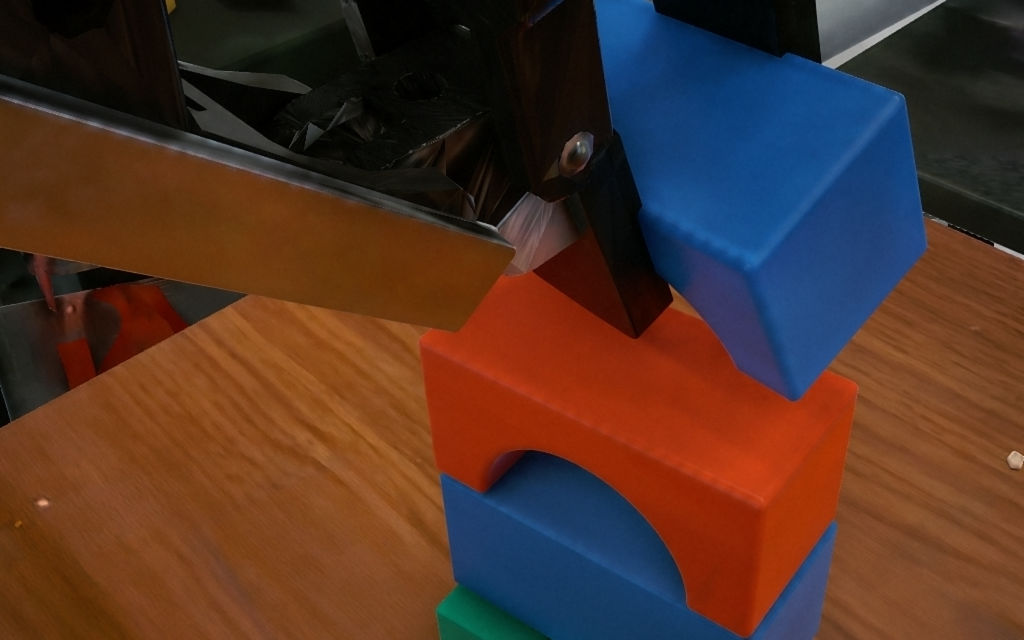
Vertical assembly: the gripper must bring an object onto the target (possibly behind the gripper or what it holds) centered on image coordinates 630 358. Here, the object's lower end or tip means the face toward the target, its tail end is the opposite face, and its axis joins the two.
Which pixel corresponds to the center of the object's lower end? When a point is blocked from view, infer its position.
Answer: (692, 236)
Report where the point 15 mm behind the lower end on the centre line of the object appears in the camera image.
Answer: (665, 169)
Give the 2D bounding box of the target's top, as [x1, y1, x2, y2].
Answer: [412, 244, 864, 509]
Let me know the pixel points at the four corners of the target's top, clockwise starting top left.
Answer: (412, 338), (527, 244), (864, 380), (764, 509)
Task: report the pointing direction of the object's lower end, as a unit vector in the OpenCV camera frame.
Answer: [0.36, 0.55, 0.75]
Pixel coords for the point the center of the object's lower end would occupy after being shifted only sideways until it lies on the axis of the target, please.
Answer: (631, 273)
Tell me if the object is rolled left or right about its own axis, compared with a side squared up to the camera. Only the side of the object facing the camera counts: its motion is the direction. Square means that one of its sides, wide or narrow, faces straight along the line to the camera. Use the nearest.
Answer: Right
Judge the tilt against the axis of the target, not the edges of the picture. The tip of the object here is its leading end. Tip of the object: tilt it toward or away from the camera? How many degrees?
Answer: Toward, 16°
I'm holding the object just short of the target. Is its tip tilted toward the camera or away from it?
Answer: Away from the camera.
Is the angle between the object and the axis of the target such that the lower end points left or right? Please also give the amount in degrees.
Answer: 16° right
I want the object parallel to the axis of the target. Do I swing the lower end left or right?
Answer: Left
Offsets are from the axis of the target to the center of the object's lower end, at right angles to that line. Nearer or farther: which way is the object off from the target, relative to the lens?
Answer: Farther
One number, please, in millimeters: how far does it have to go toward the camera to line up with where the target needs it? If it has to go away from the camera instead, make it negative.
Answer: +9.2 mm
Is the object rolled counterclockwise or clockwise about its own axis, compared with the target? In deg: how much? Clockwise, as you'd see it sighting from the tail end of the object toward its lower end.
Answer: 11° clockwise
